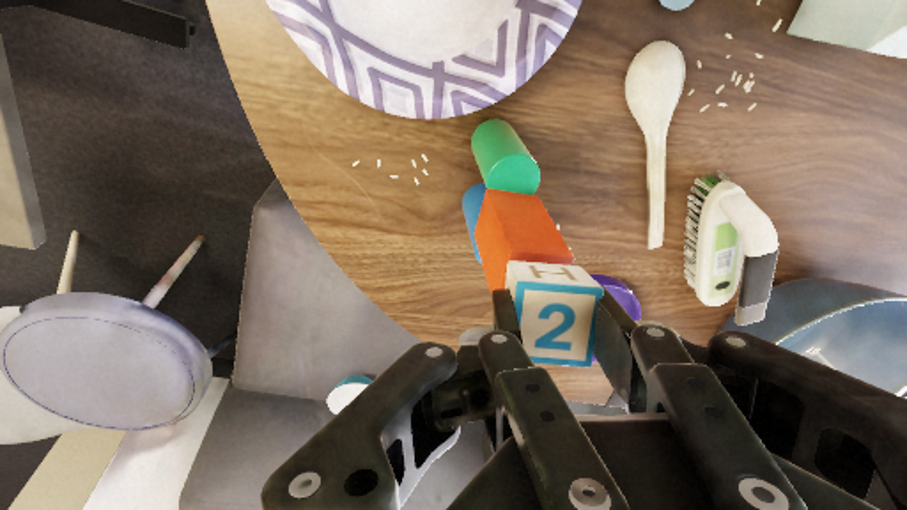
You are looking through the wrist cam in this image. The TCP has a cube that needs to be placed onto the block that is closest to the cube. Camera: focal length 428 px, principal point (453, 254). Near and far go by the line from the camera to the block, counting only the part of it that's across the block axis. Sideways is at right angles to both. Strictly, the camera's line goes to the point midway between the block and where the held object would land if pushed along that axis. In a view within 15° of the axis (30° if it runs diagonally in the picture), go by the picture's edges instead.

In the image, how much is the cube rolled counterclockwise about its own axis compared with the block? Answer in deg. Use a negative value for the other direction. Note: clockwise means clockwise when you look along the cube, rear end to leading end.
7.1
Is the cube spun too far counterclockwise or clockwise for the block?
Counterclockwise
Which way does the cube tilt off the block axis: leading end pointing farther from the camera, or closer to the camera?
Farther
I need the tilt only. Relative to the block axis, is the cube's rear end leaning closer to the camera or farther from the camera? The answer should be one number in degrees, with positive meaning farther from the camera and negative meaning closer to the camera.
-22.4
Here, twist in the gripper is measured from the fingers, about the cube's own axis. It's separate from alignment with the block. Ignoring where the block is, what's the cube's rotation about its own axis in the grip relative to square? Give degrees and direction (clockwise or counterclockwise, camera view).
6.9° clockwise
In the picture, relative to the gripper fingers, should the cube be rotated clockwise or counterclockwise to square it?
It should be rotated counterclockwise.
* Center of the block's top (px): (533, 281)
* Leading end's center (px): (539, 297)
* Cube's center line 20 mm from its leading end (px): (549, 315)
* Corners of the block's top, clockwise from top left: (511, 249), (576, 257), (552, 309), (492, 303)
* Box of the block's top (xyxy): [492, 249, 576, 309]
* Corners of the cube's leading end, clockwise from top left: (507, 259), (581, 265), (571, 334), (499, 328)
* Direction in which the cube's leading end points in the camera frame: [0.02, -0.23, 0.97]
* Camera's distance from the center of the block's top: 19.2 cm
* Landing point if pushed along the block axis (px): (533, 282)
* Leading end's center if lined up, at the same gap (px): (539, 296)
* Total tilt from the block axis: 22.5 degrees
